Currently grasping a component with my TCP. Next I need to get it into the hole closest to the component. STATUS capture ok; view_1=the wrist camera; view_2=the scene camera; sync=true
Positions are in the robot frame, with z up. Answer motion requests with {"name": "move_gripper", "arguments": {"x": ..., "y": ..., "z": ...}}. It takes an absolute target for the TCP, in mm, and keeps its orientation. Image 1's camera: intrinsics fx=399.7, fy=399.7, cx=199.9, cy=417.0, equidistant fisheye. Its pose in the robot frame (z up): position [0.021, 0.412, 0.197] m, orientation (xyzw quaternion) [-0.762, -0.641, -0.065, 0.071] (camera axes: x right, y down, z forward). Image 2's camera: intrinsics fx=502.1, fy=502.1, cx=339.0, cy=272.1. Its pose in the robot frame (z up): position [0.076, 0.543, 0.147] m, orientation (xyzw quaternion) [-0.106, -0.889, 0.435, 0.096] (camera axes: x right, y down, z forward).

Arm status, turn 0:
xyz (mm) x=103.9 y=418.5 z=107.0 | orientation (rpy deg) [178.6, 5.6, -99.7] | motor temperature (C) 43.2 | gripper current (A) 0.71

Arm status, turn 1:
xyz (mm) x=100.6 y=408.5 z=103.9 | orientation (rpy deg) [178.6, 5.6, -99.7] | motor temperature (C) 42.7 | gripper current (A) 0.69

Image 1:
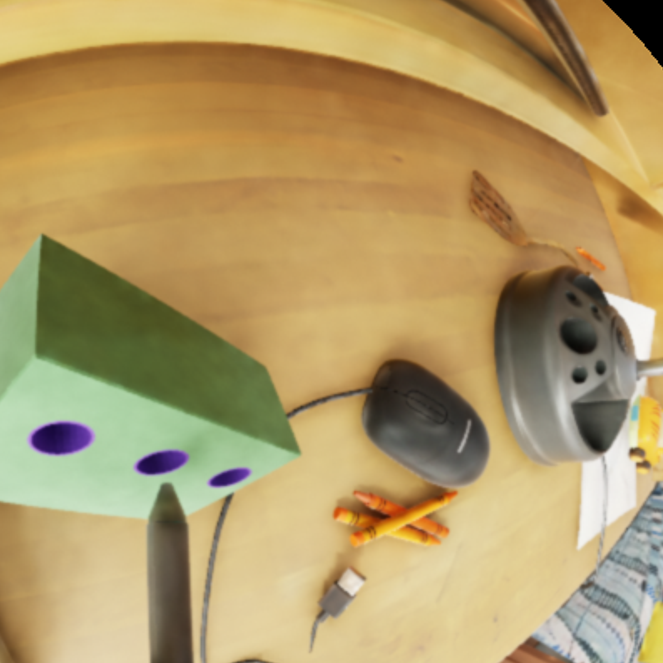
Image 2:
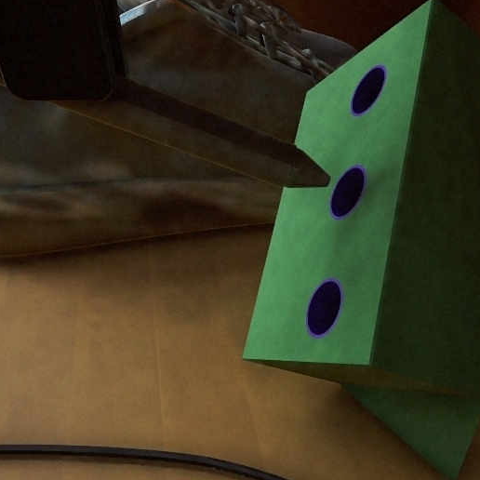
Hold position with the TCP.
{"name": "move_gripper", "arguments": {"x": 100.6, "y": 408.5, "z": 103.9}}

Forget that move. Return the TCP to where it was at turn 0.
{"name": "move_gripper", "arguments": {"x": 103.9, "y": 418.5, "z": 107.0}}

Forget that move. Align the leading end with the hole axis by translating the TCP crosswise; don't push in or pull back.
{"name": "move_gripper", "arguments": {"x": 100.8, "y": 408.3, "z": 103.6}}
